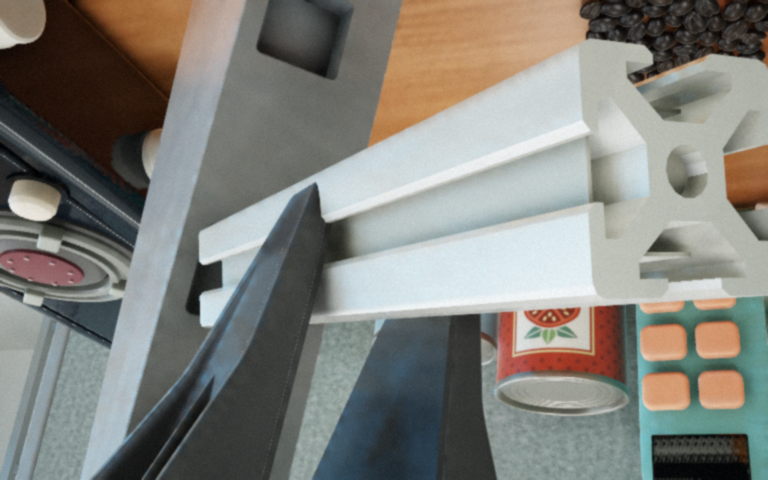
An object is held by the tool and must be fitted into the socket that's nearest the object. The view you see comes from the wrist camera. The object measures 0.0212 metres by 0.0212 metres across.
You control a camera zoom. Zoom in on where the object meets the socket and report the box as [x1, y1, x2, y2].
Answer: [50, 70, 450, 470]
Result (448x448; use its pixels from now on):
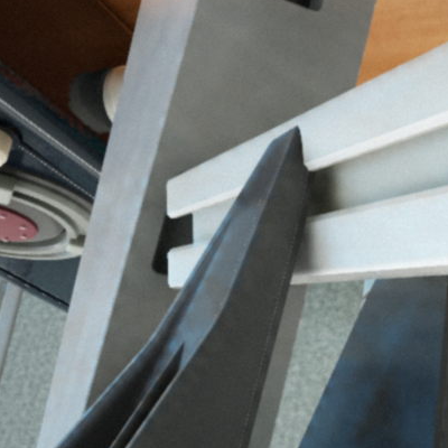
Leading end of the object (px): [221, 232]
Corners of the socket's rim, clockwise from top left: [177, 169], [273, 198], [249, 296], [149, 270]
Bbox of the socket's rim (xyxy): [149, 169, 273, 296]
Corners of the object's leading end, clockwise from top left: [166, 178], [271, 179], [274, 285], [168, 289]
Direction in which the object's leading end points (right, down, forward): [-0.42, 0.11, 0.90]
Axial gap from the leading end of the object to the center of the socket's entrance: 24.4 mm
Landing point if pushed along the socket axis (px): [190, 239]

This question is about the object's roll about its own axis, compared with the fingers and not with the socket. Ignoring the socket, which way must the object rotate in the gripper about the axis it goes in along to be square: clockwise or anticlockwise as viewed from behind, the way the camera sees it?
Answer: clockwise

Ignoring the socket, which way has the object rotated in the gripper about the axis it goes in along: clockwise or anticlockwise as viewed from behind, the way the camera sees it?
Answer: anticlockwise

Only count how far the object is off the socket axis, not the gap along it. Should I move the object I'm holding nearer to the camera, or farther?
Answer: I should move it farther.

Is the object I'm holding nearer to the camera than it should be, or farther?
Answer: It's nearer than it should be.

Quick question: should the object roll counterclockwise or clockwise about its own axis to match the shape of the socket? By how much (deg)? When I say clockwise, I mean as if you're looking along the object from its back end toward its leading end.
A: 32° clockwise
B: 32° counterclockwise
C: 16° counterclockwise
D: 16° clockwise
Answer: D

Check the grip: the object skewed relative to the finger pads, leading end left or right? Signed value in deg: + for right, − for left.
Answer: 0

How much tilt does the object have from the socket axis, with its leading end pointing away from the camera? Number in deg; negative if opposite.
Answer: 0
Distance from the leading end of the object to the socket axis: 5.4 mm
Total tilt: 0°
